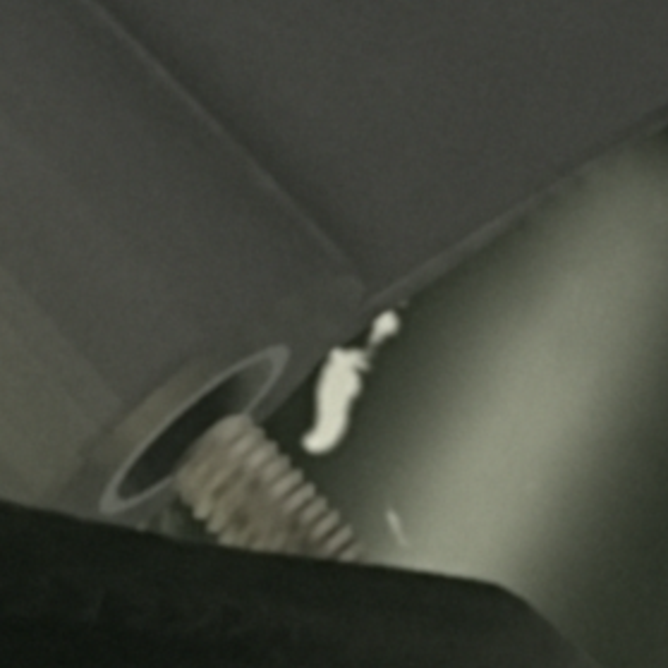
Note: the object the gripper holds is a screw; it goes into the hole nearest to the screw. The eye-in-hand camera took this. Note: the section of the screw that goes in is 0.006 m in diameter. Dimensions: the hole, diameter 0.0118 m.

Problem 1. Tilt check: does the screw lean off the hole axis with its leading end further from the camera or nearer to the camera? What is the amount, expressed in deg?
1 degree nearer
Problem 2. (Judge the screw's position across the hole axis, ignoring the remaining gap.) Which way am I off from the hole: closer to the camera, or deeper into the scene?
Closer to the camera.
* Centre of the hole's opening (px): x=195, y=431
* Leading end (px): x=203, y=445
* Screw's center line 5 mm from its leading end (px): x=264, y=511
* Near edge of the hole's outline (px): x=179, y=413
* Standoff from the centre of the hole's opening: 1.2 mm
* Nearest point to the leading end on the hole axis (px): x=209, y=447
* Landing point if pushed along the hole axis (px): x=189, y=428
